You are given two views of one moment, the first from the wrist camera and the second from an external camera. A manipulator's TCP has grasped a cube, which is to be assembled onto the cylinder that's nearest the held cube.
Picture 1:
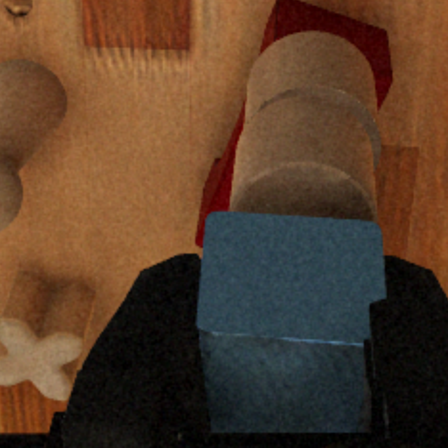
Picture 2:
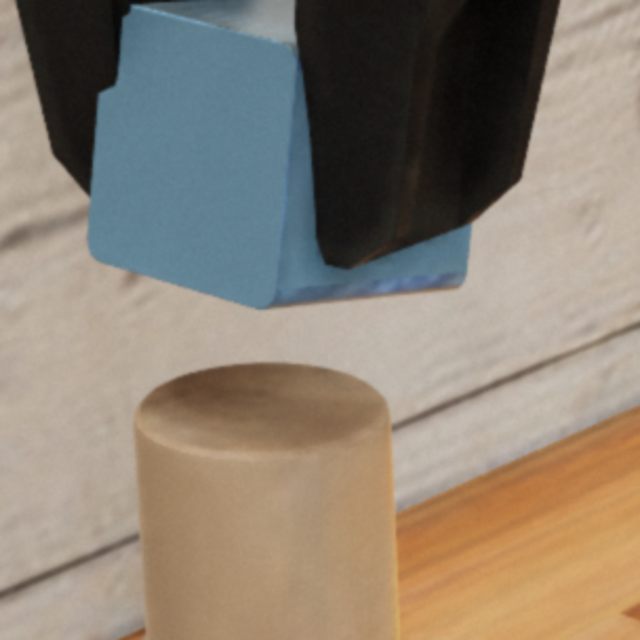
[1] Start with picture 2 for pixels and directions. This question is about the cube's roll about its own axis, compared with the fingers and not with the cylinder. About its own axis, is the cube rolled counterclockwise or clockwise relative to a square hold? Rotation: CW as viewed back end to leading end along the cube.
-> Clockwise
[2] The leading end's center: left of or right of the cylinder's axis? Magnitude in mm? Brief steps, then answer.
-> Leading end at (274, 276), cylinder at (260, 403)
Gap along the axis ≈ 15.8 mm
Pushed straight on, it lands at (279, 409)
Its miss has a component of 18.2 px right
Scale that way ≈ 9.01 px/mm
Offset = 18.2 / 9.01 = 2.0 mm
Final answer: Right, 2.0 mm
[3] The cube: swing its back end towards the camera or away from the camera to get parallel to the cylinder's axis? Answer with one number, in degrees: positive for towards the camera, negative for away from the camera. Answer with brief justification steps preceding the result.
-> If it were straight, the cube would be seen about 70° from end-on
It's seen about 79° from end-on
Its back end leans 79 - 70 = 9° away from the camera, so its leading end points towards the camera
Final answer: +9
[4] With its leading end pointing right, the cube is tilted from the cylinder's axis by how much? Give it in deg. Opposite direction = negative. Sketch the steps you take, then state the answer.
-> Leading end at (274, 276)
20 mm back along its center line: (290, 96)
If it were straight, that would be at (267, 103)
The difference has a component of 22.9 px right
At about 9.23 px/mm, that's 22.9 / 9.23 = 2.5 mm
Its back end leans asin(2.5 / 20) = 7° that way, so its leading end points left
Final answer: -7
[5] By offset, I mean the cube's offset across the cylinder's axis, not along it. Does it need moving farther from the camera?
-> Yes.
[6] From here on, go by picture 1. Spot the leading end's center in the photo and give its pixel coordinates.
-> (286, 273)
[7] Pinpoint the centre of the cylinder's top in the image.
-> (302, 228)
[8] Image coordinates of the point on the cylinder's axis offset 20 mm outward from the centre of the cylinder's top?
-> (301, 287)
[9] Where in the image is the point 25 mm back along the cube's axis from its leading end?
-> (284, 380)
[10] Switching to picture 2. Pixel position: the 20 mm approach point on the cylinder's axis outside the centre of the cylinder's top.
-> (254, 235)
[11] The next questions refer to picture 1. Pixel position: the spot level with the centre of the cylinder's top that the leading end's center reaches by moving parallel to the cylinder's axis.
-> (287, 228)
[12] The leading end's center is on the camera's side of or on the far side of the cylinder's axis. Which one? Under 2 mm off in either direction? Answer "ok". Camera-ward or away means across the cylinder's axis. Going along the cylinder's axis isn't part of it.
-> ok
